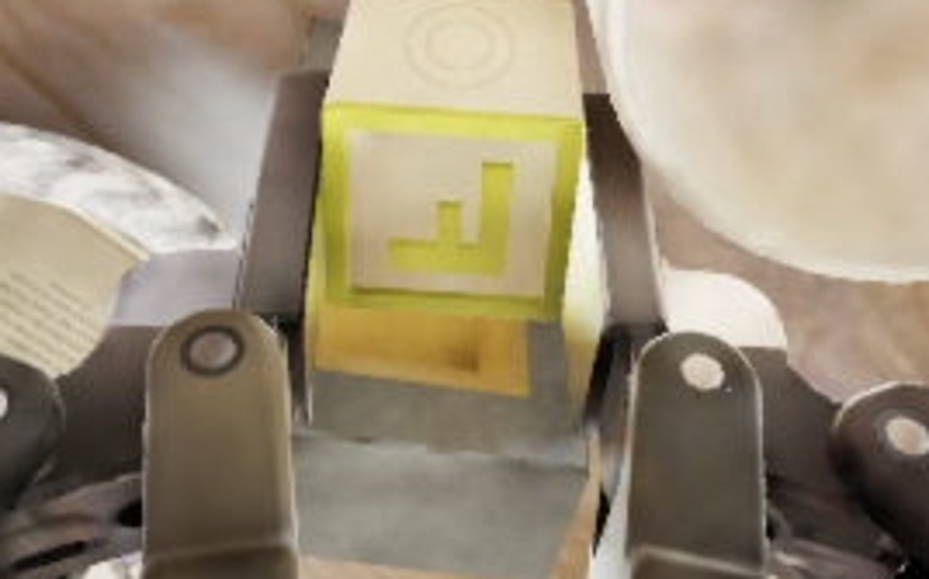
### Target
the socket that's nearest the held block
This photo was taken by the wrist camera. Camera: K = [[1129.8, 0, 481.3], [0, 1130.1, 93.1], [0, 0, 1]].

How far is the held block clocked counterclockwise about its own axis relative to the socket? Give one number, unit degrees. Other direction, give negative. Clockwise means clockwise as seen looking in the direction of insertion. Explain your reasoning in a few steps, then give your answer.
Across its leading end, its midline runs from (341, 227) to (557, 243)
Matched to the socket, that would run from (341, 230) to (556, 240)
So it's rolled about 2° clockwise
=> -2

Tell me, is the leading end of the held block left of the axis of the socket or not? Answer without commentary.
No

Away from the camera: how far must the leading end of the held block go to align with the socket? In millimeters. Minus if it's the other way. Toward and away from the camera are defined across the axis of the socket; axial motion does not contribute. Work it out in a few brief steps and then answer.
Leading end at (449, 235), socket at (406, 283)
Gap along the axis ≈ 19.3 mm
Pushed straight in, it lands at (422, 339)
Its miss has a component of 50.2 px closer to the camera
Scale that way ≈ 4.74 px/mm
Offset = 50.2 / 4.74 = 10.6 mm
=> 10.6

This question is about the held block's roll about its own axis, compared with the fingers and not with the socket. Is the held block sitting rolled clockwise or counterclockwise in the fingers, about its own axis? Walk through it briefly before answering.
Across its leading end, its midline runs from (341, 227) to (557, 243)
Square in the fingers, that would run from (340, 232) to (556, 239)
So it's rolled about 3° clockwise
=> Clockwise

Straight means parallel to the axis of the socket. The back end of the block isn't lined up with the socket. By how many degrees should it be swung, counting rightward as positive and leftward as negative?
+8°

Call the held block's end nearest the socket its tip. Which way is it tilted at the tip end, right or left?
right

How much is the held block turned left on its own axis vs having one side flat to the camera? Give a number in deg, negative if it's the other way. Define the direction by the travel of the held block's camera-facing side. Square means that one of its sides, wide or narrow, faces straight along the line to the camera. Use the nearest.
0

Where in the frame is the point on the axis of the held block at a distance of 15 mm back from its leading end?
(456, 142)

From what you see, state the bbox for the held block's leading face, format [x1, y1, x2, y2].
[325, 160, 561, 324]

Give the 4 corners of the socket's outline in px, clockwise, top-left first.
(319, 201), (500, 231), (507, 378), (293, 346)

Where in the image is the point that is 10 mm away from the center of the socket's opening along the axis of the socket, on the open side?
(419, 232)

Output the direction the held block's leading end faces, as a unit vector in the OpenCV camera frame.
[-0.07, 0.85, 0.52]
